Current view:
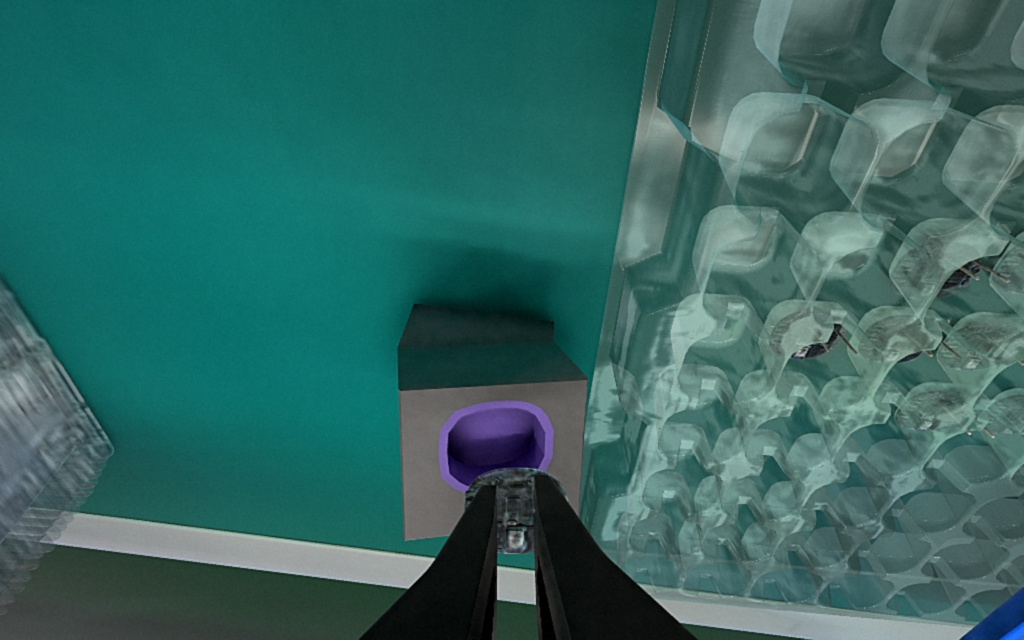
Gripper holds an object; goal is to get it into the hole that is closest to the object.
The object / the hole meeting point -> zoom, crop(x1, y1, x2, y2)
crop(320, 310, 630, 620)
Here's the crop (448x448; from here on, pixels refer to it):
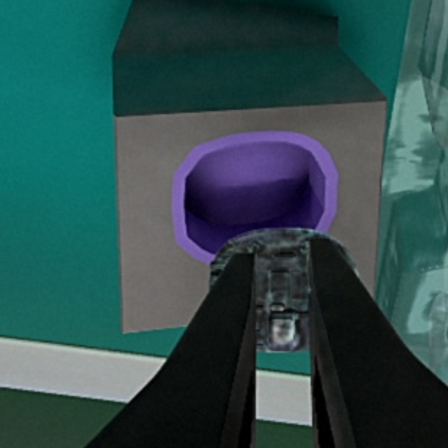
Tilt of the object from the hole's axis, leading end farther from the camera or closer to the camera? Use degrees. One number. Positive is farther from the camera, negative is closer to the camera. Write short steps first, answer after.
Leading end at (282, 289)
20 mm back along its center line: (283, 360)
If it were straight, that would be at (313, 376)
The difference has a component of 23.7 px closer to the camera
At about 5.91 px/mm, that's 23.7 / 5.91 = 4.0 mm
Its tail end leans asin(4.0 / 20) = 12° that way, so its leading end points farther from the camera
Answer: 12
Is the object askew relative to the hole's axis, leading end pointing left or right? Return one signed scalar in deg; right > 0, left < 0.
9
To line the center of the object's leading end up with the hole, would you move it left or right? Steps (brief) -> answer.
Leading end at (282, 289), hole at (254, 200)
Gap along the axis ≈ 29.3 mm
Pushed straight in, it lands at (250, 200)
Its miss has a component of 3.9 px left
Scale that way ≈ 5.1 px/mm
Offset = 3.9 / 5.1 = 0.8 mm
Answer: right
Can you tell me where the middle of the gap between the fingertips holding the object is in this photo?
(281, 281)
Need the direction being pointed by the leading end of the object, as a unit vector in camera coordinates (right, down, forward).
[0.00, -0.13, 0.99]
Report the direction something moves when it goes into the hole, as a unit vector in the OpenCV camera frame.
[-0.21, -0.26, 0.94]
